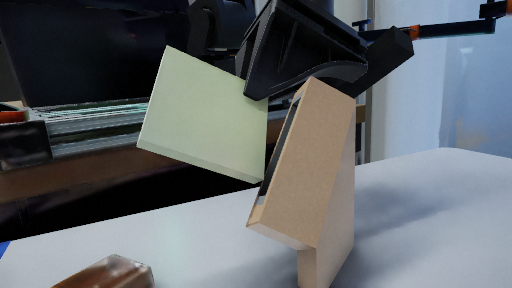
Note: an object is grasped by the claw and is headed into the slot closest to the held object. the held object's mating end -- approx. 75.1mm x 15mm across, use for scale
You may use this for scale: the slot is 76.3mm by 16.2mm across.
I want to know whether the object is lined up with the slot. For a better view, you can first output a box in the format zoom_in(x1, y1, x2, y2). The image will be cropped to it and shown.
zoom_in(130, 20, 360, 250)
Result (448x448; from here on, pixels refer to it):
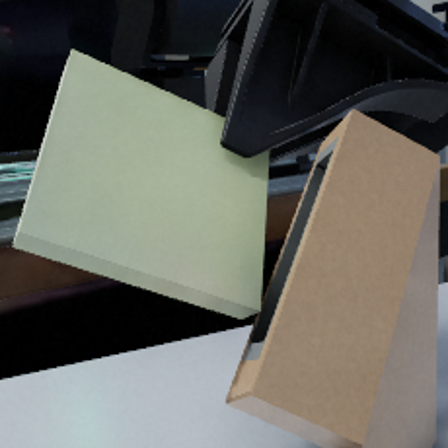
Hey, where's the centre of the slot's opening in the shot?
[293, 243]
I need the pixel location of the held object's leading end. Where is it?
[256, 224]
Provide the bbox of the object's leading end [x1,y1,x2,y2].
[241, 138, 270, 319]
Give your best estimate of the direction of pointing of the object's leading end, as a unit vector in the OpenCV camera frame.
[0.89, 0.28, 0.36]
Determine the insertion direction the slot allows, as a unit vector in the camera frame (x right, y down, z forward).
[0.89, 0.44, 0.15]
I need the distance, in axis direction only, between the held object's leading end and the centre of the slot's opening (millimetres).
11.2 mm
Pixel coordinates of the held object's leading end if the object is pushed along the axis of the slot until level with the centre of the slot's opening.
[283, 237]
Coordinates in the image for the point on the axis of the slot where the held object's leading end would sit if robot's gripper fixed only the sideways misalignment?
[263, 228]
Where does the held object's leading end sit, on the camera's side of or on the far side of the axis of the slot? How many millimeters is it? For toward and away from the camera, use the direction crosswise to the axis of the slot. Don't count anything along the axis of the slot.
Can't tell exactly from this view: somewhere between 7.0 mm to the far side and 20.0 mm to the far side. A closer look or another angle would help.
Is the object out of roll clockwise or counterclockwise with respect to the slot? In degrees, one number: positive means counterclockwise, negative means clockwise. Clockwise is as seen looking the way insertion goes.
10
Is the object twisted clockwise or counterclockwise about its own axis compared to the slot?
Counterclockwise
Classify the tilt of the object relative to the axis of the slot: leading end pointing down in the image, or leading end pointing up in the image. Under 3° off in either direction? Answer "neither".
Up
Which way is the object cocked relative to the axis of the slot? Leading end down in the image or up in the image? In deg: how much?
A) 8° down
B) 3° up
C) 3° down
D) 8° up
D
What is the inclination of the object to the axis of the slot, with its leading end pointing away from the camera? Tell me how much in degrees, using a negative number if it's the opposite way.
13
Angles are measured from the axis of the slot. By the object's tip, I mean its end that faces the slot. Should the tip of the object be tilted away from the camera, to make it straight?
No
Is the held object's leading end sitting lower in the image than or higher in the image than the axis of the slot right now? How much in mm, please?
Higher, 0.3 mm
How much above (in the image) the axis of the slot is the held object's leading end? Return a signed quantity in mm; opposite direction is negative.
0.3
